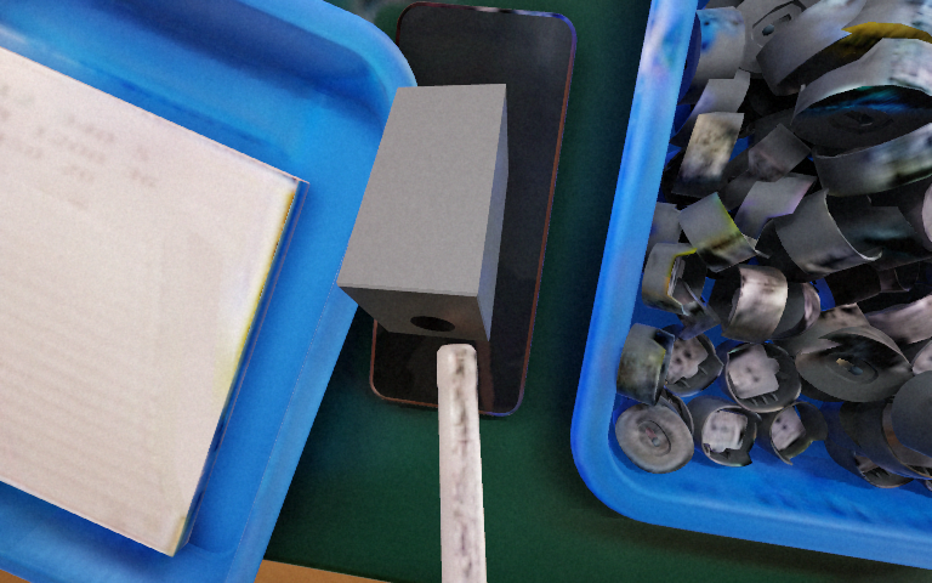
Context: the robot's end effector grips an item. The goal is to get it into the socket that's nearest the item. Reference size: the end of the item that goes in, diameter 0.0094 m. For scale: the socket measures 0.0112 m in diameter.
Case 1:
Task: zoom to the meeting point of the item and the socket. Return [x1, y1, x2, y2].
[360, 250, 580, 470]
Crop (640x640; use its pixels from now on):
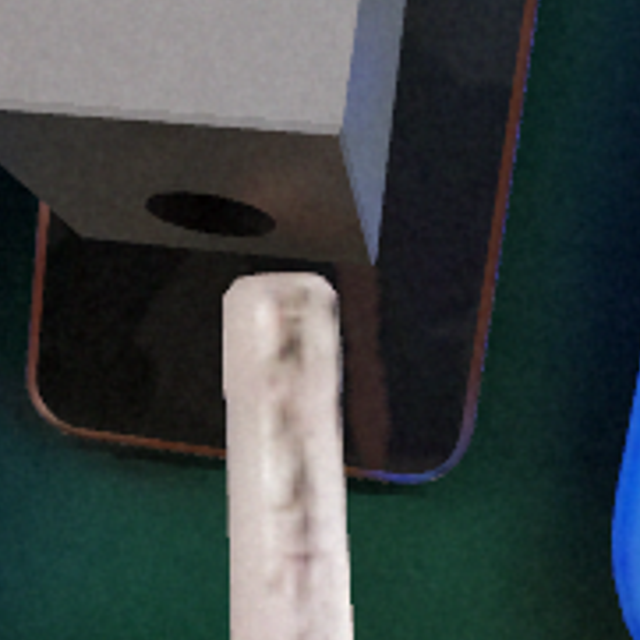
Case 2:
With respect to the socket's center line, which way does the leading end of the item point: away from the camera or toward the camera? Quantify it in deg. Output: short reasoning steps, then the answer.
If it were straight, the item would be seen about 76° from end-on
It's seen about 83° from end-on
Its rear end leans 83 - 76 = 7° away from the camera, so its leading end points toward the camera
So: 7 deg toward
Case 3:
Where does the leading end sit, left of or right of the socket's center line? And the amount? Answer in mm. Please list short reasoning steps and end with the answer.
Leading end at [279, 278], socket at [210, 215]
Gap along the axis ≈ 4.8 mm
Pushed straight in, it lands at [287, 220]
Its miss has a component of 77.1 px right
Scale that way ≈ 12.22 px/mm
Offset = 77.1 / 12.22 = 6.3 mm
So: 6.3 mm right
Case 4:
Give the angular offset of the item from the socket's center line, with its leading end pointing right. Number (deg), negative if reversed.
-11
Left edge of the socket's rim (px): [143, 204]
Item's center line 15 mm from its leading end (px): [285, 479]
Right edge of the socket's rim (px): [277, 226]
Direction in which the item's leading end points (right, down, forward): [-0.04, -0.96, 0.27]
